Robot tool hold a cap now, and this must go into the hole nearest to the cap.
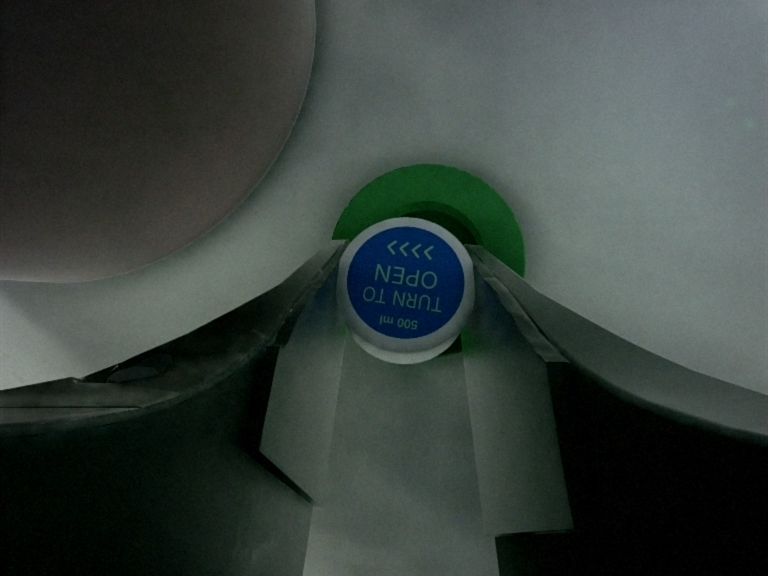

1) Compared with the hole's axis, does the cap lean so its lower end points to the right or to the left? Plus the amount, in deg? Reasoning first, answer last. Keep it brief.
Lower end at (404, 300)
10 mm back along its center line: (405, 289)
If it were straight, that would be at (402, 297)
The difference has a component of 2.9 px to the right
At about 4.54 px/mm, that's 2.9 / 4.54 = 0.6 mm
Its upper end leans asin(0.6 / 10) = 3° that way, so its lower end points to the left
Final answer: Left, 3 degrees
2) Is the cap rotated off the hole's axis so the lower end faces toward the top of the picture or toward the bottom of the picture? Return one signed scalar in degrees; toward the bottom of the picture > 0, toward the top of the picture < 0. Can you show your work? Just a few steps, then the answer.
Lower end at (404, 300)
10 mm back along its center line: (405, 289)
If it were straight, that would be at (402, 297)
The difference has a component of 8.5 px toward the top of the picture
At about 4.52 px/mm, that's 8.5 / 4.52 = 1.9 mm
Its upper end leans asin(1.9 / 10) = 11° that way, so its lower end points toward the bottom of the picture
Final answer: 11
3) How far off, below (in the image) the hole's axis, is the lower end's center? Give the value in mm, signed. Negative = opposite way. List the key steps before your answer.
Lower end at (404, 300), hole at (425, 258)
Gap along the axis ≈ 14.0 mm
Pushed straight in, it lands at (407, 304)
Its miss has a component of 45.7 px toward the bottom of the picture
Scale that way ≈ 3.68 px/mm
Offset = 45.7 / 3.68 = 12.4 mm
Final answer: 12.4
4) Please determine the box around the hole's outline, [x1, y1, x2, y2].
[366, 200, 485, 317]
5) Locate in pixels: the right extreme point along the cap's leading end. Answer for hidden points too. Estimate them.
(467, 301)
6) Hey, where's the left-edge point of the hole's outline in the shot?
(366, 259)
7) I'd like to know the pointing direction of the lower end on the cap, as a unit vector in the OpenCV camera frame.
[0.03, 0.28, 0.96]
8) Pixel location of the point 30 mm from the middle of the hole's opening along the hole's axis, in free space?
(424, 236)
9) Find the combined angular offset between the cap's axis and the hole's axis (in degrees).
11 degrees
